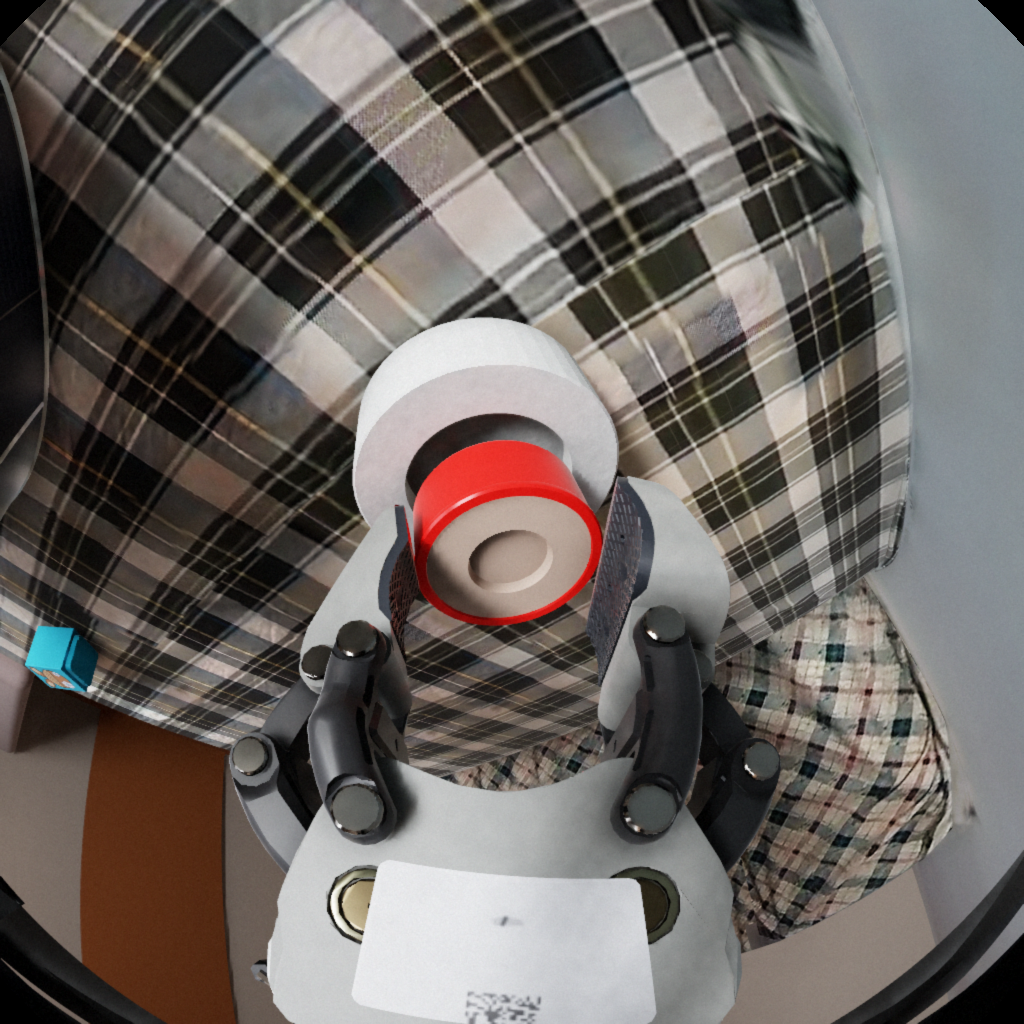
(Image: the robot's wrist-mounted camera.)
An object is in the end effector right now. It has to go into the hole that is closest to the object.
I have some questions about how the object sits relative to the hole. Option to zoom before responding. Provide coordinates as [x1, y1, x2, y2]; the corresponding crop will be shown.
[350, 370, 630, 650]
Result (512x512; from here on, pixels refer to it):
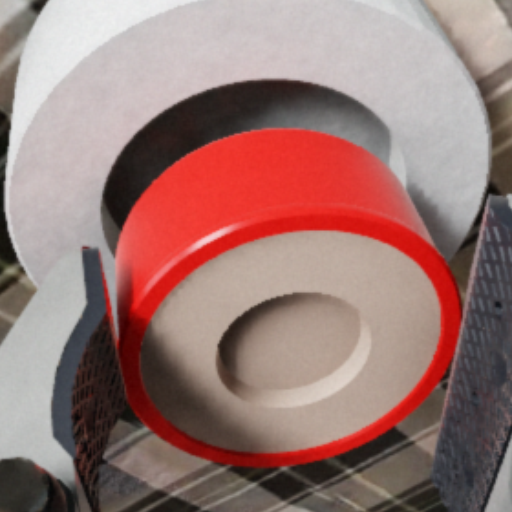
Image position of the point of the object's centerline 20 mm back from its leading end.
(289, 336)
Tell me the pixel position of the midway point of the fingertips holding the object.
(287, 256)
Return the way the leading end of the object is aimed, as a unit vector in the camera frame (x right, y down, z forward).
[-0.19, -0.61, 0.77]
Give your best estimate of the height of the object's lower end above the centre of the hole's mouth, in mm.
6.1 mm
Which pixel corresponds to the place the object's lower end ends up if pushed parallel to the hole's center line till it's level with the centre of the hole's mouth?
(262, 233)
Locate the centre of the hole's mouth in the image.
(256, 209)
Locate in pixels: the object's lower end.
(268, 257)
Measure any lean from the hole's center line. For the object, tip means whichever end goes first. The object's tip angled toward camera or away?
away
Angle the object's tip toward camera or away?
toward
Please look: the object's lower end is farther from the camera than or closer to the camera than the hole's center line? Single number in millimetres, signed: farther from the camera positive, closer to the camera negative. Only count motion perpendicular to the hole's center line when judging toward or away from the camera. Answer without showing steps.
5.9
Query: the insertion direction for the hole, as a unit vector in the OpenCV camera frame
[-0.18, -0.70, 0.69]
